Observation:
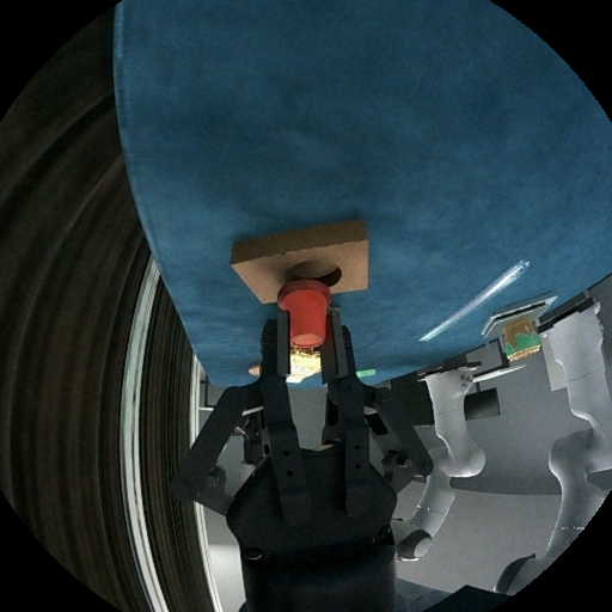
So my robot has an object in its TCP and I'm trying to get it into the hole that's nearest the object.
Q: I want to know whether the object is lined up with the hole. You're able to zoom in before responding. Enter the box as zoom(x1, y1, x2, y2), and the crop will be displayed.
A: zoom(230, 260, 370, 400)
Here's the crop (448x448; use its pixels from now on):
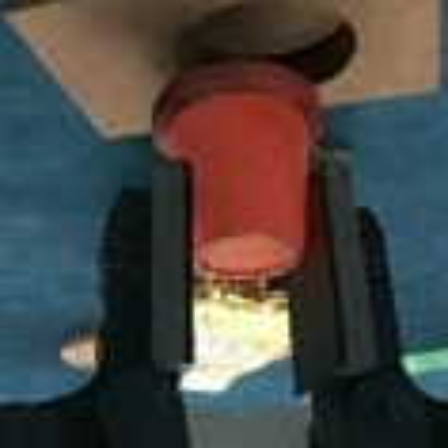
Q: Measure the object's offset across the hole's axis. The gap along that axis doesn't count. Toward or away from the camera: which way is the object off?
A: Away from the camera
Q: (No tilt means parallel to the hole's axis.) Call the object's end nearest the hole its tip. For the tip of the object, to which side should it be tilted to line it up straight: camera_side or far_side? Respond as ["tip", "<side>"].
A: ["tip", "camera_side"]
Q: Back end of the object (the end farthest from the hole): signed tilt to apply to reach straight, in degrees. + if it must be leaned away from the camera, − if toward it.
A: 6°
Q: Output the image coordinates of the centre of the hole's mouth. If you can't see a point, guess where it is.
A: (265, 53)
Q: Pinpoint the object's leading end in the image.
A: (236, 111)
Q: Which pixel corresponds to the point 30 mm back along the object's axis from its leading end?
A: (246, 254)
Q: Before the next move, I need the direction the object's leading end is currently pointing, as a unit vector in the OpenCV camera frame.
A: [-0.06, -0.85, 0.52]
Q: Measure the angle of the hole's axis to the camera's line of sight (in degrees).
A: 58°
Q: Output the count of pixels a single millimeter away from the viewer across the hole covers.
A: 2.8
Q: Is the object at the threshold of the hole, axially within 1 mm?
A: No
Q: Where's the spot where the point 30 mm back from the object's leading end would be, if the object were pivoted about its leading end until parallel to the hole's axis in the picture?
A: (245, 261)
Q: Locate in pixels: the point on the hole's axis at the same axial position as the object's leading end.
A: (268, 95)
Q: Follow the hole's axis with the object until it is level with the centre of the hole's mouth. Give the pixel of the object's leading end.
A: (234, 70)
